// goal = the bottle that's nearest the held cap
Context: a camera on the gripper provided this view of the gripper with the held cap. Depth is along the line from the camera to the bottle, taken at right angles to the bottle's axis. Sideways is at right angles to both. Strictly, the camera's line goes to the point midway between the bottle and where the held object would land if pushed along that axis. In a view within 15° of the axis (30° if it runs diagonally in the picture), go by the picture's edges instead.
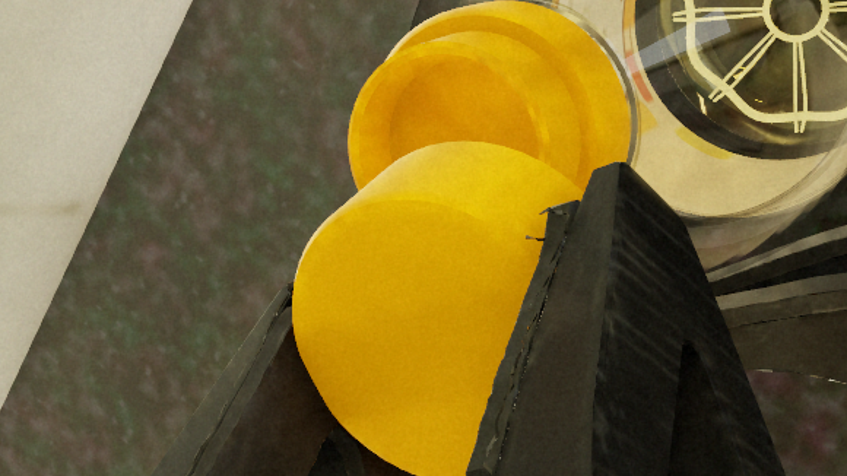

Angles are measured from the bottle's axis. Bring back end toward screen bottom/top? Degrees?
Toward screen top, 9°
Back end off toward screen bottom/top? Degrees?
Toward screen bottom, 9°
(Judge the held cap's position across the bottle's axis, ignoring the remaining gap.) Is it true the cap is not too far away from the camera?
Yes
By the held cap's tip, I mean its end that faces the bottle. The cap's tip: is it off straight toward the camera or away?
Toward, by 7°.
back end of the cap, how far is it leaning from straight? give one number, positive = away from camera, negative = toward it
+7°
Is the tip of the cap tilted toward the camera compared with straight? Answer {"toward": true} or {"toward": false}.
{"toward": true}
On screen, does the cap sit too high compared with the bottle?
No
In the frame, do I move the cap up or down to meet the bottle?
up
